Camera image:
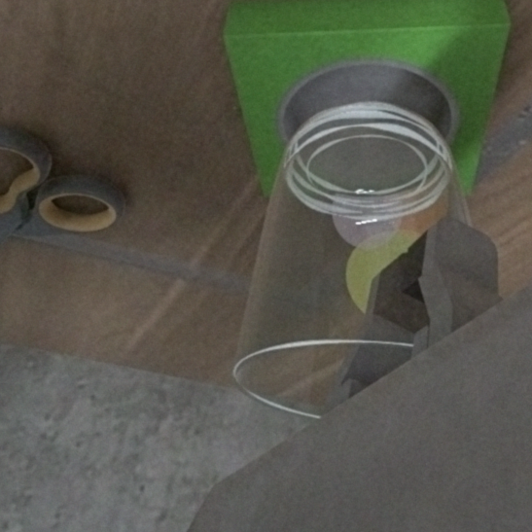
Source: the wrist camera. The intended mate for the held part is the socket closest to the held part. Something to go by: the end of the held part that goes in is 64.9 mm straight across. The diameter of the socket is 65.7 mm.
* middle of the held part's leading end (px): (366, 148)
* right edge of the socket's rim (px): (451, 123)
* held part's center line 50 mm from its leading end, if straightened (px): (369, 265)
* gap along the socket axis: 10.1 mm
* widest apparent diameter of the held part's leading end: 145 px
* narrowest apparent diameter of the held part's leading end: 90 px
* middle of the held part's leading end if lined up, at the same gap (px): (366, 145)
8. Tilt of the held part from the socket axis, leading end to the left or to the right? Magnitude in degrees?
right, 1°
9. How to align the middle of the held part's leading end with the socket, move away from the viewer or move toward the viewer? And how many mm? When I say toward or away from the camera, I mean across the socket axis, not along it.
toward, 1.7 mm
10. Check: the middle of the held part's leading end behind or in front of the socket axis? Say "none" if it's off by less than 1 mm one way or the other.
behind
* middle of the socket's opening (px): (366, 126)
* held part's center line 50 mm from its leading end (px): (366, 266)
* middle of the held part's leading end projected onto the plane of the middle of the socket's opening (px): (365, 129)
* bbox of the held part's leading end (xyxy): [294, 98, 439, 189]
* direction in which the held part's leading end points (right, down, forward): [0.08, -0.78, 0.62]
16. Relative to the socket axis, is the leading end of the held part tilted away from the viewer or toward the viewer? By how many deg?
0°
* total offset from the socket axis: 1.7 mm
